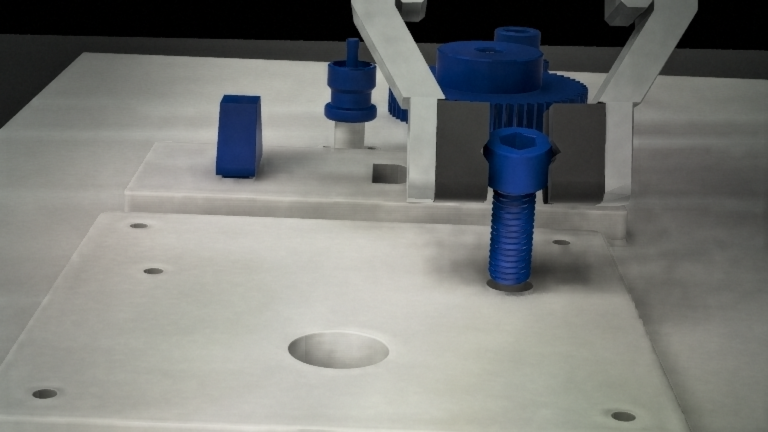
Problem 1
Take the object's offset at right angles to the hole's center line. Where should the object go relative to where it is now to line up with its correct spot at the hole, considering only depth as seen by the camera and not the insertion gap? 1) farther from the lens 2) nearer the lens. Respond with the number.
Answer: 1
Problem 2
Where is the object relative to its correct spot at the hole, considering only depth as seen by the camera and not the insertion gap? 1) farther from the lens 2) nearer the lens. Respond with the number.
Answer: 2
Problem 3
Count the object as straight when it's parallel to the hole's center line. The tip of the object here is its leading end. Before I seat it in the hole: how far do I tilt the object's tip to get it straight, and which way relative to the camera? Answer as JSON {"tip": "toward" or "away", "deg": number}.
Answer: {"tip": "toward", "deg": 11}
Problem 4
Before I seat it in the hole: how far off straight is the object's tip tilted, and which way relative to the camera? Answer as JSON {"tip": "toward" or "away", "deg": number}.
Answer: {"tip": "away", "deg": 11}
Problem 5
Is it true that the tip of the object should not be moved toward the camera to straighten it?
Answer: No
